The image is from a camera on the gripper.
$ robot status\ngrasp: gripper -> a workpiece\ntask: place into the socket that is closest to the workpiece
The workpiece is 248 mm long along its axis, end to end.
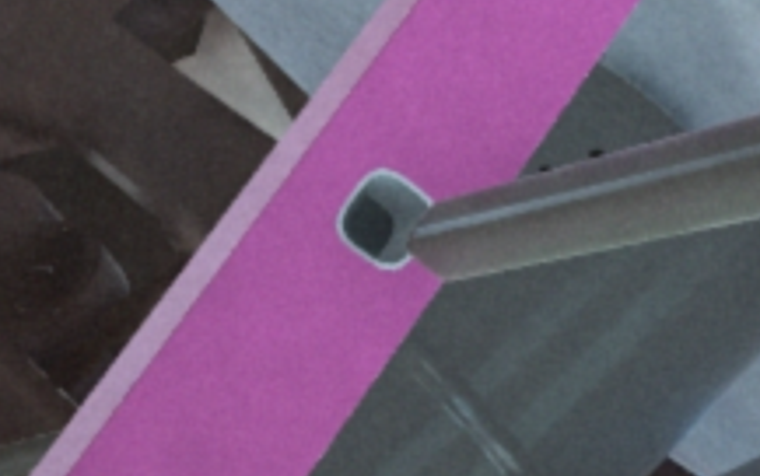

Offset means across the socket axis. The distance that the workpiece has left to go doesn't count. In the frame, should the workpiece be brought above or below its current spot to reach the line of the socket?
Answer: Above

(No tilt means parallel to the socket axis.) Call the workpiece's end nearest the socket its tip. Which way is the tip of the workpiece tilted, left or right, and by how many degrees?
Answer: Left, 8 degrees

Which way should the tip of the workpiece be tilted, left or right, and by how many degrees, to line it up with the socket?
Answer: Right, 8 degrees

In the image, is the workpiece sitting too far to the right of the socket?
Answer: No

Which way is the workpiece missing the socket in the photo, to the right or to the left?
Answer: It's missing it to the left.

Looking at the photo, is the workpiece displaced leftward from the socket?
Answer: Yes

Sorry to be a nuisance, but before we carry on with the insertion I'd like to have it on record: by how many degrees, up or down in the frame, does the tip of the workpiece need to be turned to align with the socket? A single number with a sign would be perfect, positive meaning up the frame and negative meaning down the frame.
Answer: +2°

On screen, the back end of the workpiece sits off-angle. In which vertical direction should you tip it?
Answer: Down

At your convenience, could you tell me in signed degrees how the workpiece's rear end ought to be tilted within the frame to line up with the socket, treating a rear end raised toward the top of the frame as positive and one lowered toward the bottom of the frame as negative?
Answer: -2°
